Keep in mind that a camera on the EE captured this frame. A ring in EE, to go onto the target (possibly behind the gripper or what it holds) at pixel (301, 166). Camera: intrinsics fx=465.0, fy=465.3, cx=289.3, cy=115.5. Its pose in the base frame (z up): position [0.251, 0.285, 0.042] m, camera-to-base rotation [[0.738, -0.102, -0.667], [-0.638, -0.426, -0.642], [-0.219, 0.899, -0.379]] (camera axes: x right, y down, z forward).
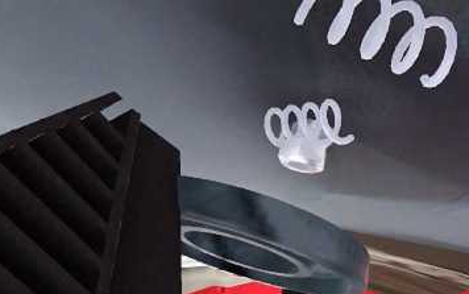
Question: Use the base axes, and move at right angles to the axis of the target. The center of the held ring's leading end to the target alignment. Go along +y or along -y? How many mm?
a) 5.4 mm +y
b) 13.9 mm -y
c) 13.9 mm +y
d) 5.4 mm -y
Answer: d
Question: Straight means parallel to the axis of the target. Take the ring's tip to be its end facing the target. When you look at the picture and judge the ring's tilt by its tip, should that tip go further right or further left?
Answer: The tip should go further left.
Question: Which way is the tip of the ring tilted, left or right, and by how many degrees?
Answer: Right, 3 degrees
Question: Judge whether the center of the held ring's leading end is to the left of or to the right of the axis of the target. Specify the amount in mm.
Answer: left, 7.2 mm
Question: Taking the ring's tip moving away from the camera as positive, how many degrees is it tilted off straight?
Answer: 5°
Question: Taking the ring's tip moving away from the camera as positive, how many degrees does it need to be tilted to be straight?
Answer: -5°
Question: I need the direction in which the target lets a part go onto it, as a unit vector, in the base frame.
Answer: [0.00, 0.00, -1.00]
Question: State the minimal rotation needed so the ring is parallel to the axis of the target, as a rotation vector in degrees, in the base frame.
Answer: [6, -1, 0]
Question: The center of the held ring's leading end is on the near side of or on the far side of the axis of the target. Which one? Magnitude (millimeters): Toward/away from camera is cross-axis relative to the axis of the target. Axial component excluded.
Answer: near side, 0.4 mm
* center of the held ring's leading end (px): (249, 228)
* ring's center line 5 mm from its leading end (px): (241, 253)
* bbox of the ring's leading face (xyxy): [131, 174, 369, 269]
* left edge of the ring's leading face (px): (134, 192)
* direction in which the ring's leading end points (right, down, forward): [0.27, -0.85, 0.46]
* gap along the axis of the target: 14.7 mm
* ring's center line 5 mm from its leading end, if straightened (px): (242, 254)
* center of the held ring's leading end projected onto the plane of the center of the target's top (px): (267, 157)
